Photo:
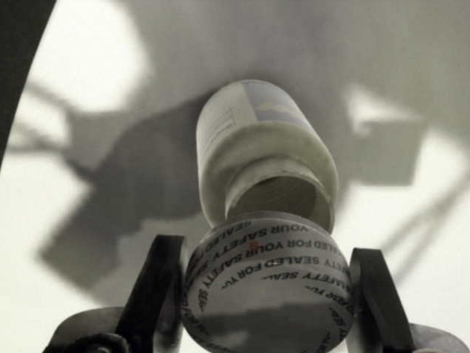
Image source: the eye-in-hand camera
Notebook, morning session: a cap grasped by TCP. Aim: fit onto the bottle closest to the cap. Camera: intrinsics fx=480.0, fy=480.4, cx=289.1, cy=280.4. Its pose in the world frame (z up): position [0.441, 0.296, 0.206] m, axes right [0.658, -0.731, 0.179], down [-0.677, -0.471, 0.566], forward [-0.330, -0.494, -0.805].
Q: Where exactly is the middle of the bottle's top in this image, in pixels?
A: (281, 224)
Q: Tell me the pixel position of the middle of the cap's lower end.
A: (269, 266)
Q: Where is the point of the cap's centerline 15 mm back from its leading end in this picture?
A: (267, 314)
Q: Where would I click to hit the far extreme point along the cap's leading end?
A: (287, 311)
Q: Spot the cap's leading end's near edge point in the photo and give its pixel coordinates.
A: (247, 211)
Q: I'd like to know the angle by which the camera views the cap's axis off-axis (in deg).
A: 47 degrees
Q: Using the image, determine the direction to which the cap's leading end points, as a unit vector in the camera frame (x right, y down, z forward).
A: [0.00, -0.75, 0.66]
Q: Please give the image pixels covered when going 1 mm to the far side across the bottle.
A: 3.0
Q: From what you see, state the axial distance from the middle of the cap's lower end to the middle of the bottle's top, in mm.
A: 23.7 mm
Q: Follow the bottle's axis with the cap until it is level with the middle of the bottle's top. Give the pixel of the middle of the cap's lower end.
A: (257, 222)
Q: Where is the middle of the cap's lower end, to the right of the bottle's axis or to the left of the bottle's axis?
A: left
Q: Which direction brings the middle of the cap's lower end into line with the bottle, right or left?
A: right
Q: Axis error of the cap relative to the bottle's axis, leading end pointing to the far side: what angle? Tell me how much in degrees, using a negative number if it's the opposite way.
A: -11
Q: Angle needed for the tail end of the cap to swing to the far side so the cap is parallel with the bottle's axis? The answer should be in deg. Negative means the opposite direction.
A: -11
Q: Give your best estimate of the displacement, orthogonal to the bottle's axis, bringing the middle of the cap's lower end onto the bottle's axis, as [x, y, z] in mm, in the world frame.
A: [3.8, -6.1, 0.0]
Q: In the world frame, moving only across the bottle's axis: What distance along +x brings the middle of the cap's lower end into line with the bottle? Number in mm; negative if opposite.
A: +3.8
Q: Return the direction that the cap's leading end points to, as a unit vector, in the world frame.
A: [0.28, 0.03, -0.96]
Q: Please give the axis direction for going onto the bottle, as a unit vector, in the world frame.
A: [0.00, 0.00, -1.00]
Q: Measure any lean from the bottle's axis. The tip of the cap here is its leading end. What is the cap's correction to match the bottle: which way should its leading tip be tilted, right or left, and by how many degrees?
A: Left, 13 degrees
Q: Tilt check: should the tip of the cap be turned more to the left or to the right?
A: left
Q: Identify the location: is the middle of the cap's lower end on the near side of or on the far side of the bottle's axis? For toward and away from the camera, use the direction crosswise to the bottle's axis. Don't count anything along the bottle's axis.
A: near side
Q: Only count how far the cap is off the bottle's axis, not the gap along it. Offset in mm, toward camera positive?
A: 2.8 mm
